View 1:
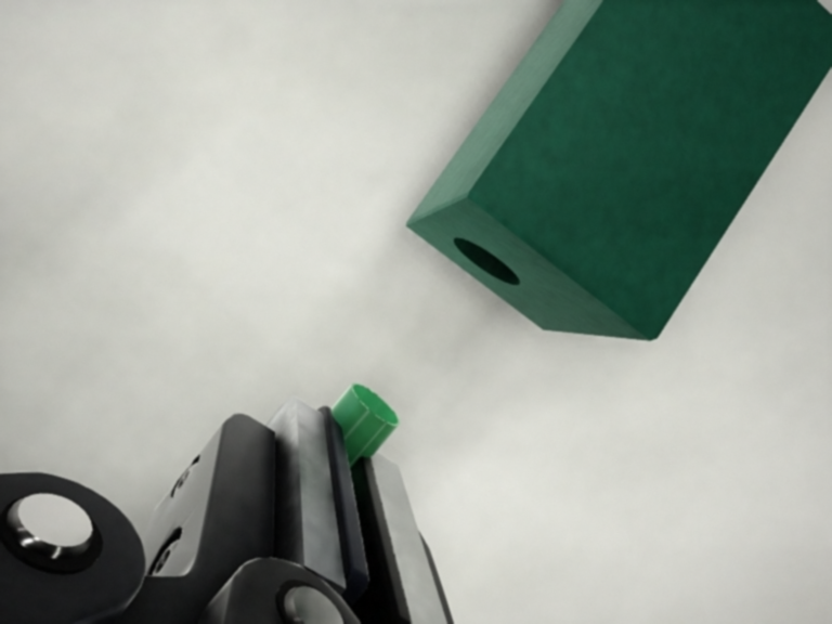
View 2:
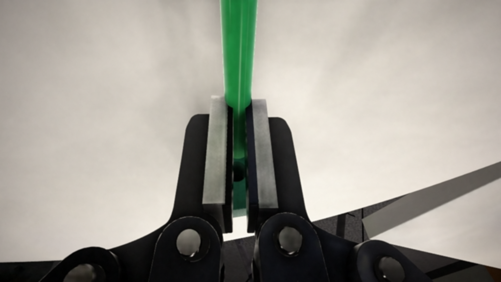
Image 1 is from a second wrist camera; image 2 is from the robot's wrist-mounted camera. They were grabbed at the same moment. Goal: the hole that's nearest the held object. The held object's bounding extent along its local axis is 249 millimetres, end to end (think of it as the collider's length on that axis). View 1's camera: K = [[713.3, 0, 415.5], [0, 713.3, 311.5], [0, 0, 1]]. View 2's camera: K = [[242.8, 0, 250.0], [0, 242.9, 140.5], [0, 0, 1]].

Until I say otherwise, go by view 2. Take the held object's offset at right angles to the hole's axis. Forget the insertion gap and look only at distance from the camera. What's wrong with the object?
Too far from the camera.

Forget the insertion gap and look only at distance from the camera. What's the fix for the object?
Move it toward the camera.

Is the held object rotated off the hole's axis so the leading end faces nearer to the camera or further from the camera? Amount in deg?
16° nearer

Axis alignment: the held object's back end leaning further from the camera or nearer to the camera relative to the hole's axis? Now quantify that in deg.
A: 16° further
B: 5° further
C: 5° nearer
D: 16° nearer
A

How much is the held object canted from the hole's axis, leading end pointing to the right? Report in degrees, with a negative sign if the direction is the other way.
0
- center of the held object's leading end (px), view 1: (375, 404)
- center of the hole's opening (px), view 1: (486, 261)
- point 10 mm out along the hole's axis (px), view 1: (442, 325)
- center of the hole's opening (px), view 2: (236, 171)
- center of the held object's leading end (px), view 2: (237, 150)
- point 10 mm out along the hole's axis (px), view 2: (236, 165)
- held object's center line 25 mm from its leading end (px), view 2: (239, 103)
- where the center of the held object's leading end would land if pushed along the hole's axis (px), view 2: (237, 166)
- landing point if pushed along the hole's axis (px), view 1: (475, 259)
